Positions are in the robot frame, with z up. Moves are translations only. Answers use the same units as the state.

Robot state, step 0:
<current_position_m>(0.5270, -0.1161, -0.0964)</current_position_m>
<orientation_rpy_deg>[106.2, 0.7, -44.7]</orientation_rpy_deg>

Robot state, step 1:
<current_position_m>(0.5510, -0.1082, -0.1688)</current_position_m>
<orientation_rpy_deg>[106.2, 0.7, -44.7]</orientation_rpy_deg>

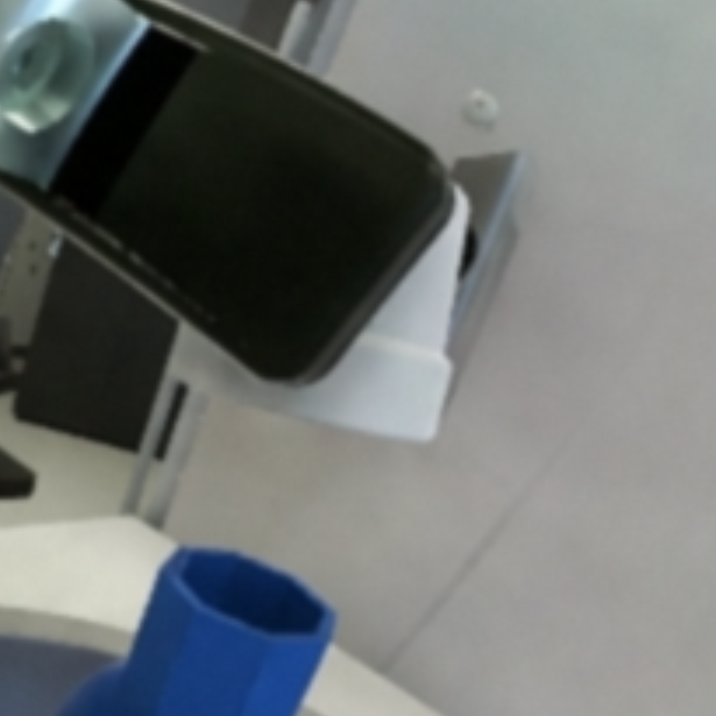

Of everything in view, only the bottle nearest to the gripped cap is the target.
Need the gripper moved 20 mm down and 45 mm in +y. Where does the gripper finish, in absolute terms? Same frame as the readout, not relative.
(0.5510, -0.0632, -0.1888)

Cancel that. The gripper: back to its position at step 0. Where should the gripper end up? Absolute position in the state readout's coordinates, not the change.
(0.5270, -0.1161, -0.0964)

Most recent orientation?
[106.2, 0.7, -44.7]

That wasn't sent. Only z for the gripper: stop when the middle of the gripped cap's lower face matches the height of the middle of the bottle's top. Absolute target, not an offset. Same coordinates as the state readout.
(0.5510, -0.1082, -0.1893)
